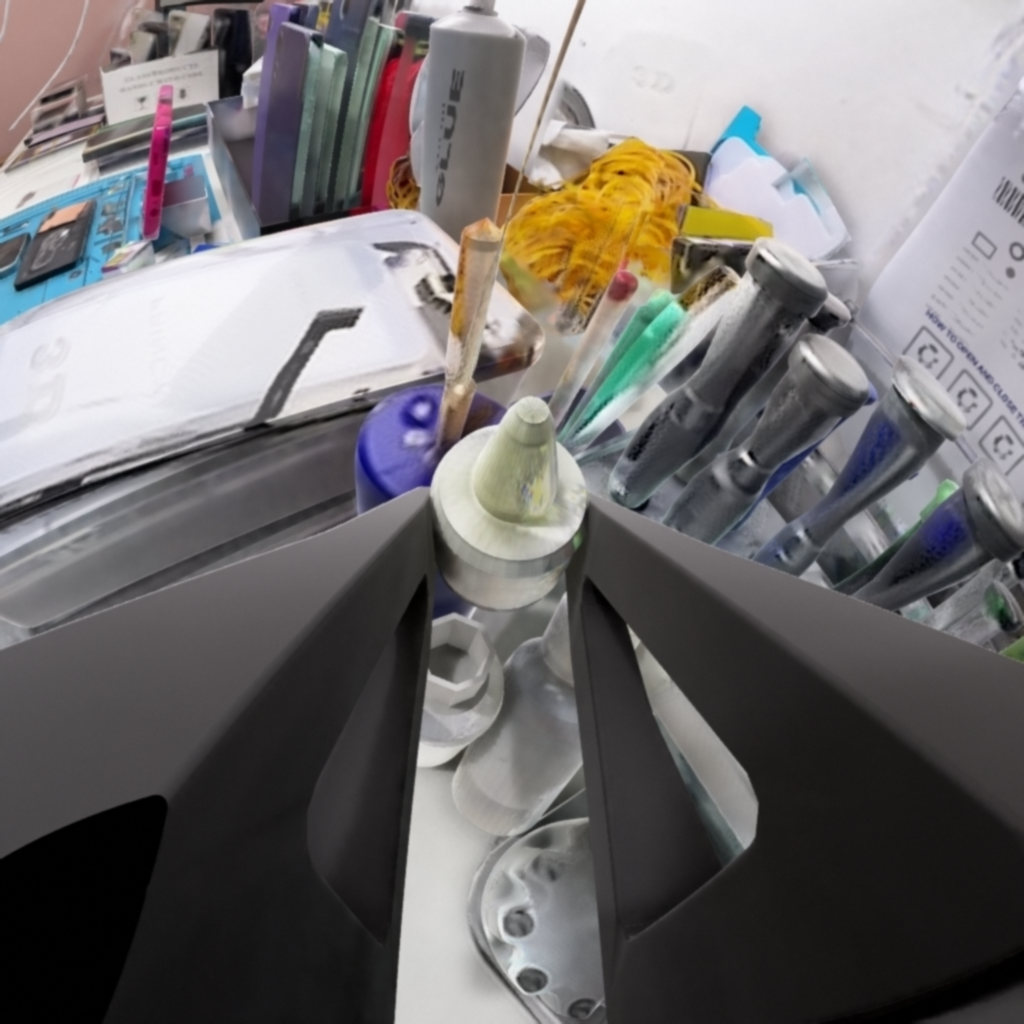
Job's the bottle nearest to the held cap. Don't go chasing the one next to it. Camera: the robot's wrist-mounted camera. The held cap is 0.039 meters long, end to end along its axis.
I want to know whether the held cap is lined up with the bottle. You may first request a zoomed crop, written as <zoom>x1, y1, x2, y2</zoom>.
<zoom>290, 300, 750, 760</zoom>
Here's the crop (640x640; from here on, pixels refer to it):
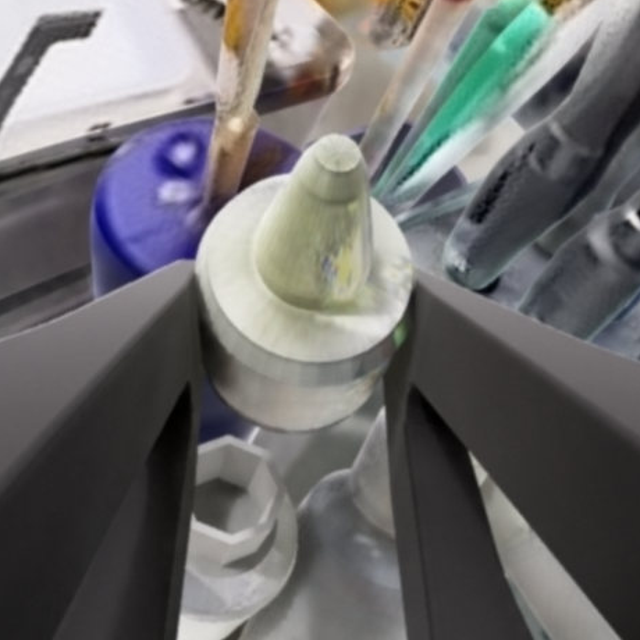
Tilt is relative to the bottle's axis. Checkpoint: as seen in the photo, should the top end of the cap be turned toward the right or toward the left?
right
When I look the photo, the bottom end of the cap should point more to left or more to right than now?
left
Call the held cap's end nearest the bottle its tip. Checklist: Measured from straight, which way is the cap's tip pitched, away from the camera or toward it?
The tip is pitched 8° away from the camera.
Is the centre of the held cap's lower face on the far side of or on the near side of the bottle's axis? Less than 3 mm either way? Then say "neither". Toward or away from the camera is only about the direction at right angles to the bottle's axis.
far side
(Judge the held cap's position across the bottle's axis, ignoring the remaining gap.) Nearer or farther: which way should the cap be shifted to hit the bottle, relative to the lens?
Nearer
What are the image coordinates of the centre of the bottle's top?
(229, 488)
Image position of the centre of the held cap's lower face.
(290, 346)
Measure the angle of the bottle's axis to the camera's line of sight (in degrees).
18
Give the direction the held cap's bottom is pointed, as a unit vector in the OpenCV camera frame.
[-0.09, 0.44, 0.89]
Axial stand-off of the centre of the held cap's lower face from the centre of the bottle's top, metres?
0.033 m
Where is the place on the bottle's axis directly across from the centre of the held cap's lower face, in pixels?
(262, 406)
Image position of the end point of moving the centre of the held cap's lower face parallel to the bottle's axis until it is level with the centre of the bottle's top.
(251, 441)
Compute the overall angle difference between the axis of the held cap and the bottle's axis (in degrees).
9
